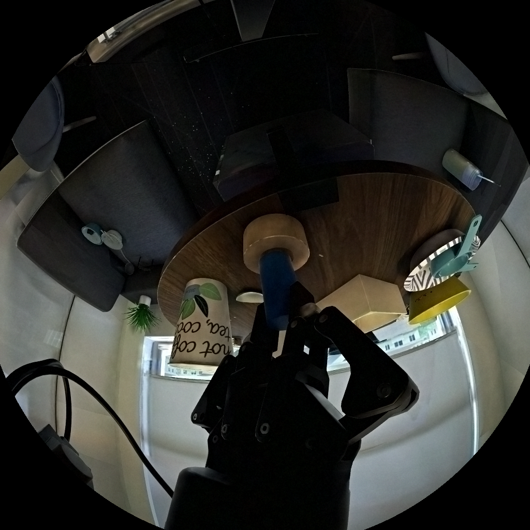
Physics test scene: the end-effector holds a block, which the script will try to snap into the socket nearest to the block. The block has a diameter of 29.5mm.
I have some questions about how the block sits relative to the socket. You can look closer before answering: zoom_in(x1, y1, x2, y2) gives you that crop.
zoom_in(210, 210, 320, 320)
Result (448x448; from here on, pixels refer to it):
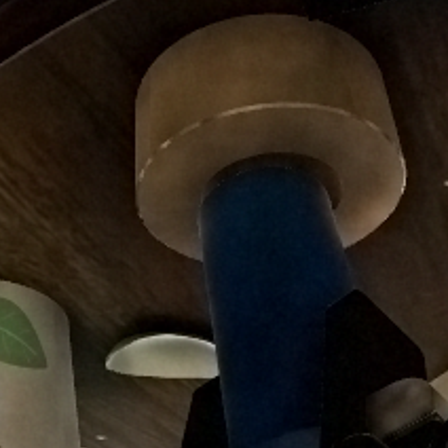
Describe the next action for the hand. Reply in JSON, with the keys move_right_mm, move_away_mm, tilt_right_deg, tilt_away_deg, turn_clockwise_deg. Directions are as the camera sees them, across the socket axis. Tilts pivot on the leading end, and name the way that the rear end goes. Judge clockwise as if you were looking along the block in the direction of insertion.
{"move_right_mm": 2.2, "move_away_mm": 0.0, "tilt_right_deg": -4, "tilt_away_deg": 6, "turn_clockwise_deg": 0}
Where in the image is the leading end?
[263, 213]
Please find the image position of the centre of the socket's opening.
[272, 198]
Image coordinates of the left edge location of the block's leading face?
[198, 224]
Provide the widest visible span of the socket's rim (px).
143 px
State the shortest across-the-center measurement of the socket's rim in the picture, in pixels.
84 px
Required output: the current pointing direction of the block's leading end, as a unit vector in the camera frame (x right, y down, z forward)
[-0.12, -0.75, 0.65]
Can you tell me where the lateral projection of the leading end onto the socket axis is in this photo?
[273, 212]
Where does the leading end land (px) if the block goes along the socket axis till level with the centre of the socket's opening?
[262, 199]
